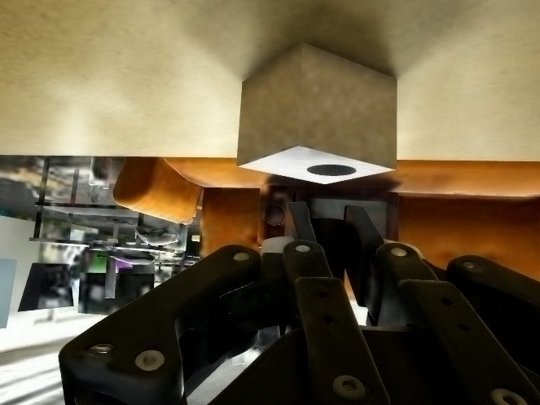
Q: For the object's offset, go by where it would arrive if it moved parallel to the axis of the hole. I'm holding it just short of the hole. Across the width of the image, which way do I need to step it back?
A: To the right.

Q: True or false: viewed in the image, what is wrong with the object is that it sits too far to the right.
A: False

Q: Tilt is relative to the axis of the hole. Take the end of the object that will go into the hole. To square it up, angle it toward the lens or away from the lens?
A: Toward the lens
